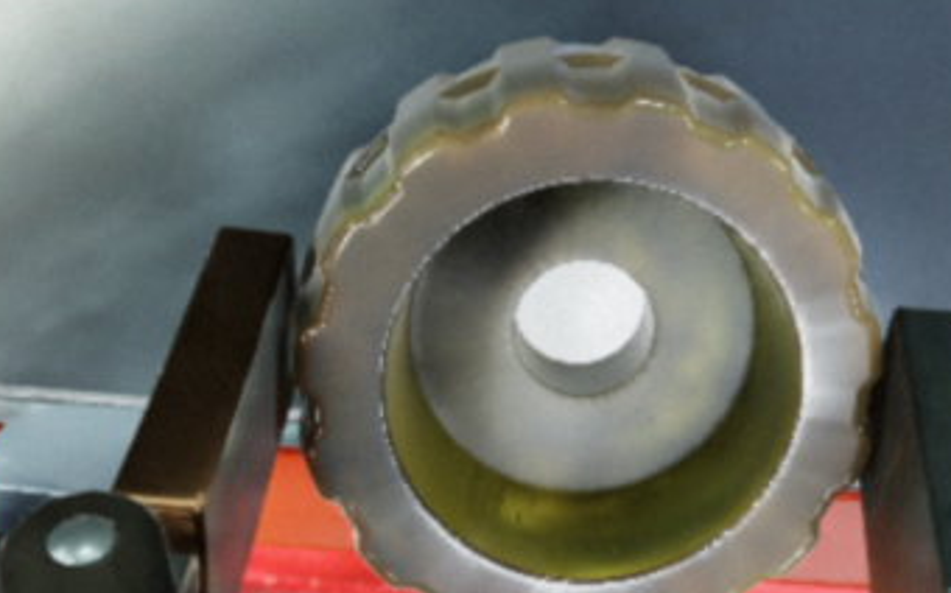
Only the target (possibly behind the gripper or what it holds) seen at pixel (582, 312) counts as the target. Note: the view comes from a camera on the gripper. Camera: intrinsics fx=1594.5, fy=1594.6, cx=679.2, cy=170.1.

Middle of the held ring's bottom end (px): x=578, y=298
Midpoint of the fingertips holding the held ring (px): x=603, y=312
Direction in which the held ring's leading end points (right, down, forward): [-0.11, -0.19, 0.97]
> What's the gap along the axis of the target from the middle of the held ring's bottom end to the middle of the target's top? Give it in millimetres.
Can't tell exactly when looking along the axis: about 0 to 20 mm. A side view would settle it.
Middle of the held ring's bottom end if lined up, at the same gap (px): x=583, y=317
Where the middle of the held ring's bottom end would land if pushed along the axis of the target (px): x=576, y=292
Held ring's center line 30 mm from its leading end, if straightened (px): x=594, y=357
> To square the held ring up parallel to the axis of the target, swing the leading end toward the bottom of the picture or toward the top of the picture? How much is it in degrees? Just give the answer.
Down, 4.5°
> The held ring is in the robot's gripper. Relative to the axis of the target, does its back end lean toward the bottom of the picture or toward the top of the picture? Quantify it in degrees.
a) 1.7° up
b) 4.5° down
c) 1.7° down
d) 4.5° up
b
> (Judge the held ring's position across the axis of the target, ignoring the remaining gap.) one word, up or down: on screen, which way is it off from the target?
up
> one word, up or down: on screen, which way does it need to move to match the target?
down
